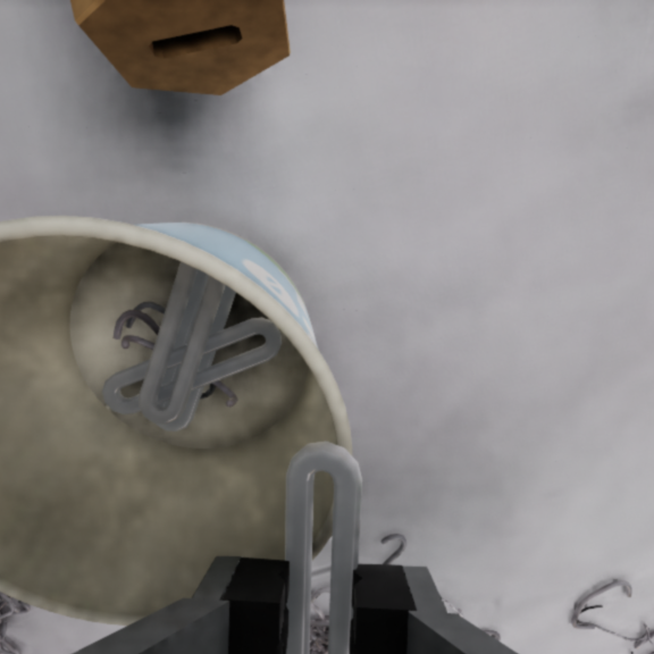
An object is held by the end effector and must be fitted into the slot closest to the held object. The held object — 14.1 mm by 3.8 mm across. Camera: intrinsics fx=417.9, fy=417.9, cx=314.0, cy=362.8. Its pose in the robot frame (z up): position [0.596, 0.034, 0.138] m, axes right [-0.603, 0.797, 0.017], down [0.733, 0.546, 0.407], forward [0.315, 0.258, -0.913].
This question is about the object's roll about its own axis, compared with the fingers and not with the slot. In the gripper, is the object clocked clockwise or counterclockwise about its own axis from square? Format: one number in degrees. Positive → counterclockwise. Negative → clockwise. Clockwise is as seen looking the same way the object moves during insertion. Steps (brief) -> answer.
Across its leading end, its midline runs from (303,440) to (346,445)
Square in the fingers, that would run from (302,442) to (347,444)
So it's rolled about 11° counterclockwise
=> 11
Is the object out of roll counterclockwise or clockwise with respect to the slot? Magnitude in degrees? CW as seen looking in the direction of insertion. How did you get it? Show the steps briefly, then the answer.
Across its leading end, its midline runs from (303,440) to (346,445)
Matched to the slot, that would run from (302,442) to (347,443)
So it's rolled about 13° counterclockwise
=> Counterclockwise, 13°
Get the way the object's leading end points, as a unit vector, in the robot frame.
[-0.79, -0.57, -0.22]
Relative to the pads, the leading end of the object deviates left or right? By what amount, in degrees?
0°
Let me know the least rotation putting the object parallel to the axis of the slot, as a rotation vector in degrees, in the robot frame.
[0, -5, 11]
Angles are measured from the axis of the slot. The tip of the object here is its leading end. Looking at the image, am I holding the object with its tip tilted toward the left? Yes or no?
No
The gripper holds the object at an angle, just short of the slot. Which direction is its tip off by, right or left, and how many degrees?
Right, 11 degrees
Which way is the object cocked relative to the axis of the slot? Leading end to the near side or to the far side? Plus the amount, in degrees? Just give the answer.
Near side, 5°
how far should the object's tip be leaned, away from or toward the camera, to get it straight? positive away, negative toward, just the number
+5°
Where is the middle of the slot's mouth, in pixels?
(196,42)
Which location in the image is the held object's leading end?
(324,443)
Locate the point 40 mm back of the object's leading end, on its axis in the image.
(319,630)
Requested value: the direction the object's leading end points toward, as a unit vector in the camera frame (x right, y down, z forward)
[0.02, -0.98, -0.19]
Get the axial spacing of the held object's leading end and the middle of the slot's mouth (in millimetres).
70.0 mm
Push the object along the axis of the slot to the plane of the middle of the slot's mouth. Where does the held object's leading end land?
(251,31)
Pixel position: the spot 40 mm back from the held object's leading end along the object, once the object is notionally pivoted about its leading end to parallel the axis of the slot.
(359,638)
